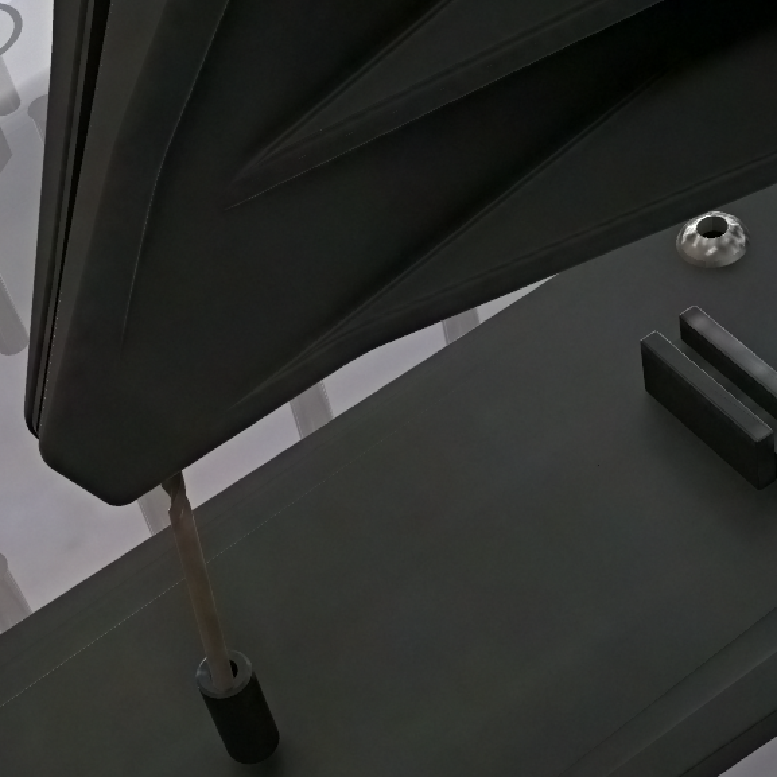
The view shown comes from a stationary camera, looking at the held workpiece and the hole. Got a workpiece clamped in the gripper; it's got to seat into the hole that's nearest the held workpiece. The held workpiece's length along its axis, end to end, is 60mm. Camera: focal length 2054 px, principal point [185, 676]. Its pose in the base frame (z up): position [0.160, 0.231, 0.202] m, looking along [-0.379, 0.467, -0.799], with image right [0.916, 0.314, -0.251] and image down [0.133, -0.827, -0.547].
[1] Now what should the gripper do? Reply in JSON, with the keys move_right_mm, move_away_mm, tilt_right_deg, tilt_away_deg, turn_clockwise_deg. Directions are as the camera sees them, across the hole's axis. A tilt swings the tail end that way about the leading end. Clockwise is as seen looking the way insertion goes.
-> {"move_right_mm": 0.4, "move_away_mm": 2.1, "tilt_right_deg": -5, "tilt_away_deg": 2, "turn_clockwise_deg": 0}
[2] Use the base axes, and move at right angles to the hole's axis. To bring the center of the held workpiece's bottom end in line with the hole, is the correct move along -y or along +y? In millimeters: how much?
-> 1.9 mm +y
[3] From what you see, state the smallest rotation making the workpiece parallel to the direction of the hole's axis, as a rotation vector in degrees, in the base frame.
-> [2, -5, 0]
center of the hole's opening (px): [223, 671]
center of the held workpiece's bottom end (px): [224, 683]
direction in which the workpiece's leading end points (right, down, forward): [0.16, 0.56, 0.81]
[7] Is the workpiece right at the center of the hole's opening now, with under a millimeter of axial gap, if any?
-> yes
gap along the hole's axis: 0.8 mm
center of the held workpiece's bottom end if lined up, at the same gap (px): [221, 667]
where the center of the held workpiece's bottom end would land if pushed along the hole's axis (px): [225, 686]
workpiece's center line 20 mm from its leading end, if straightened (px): [177, 576]
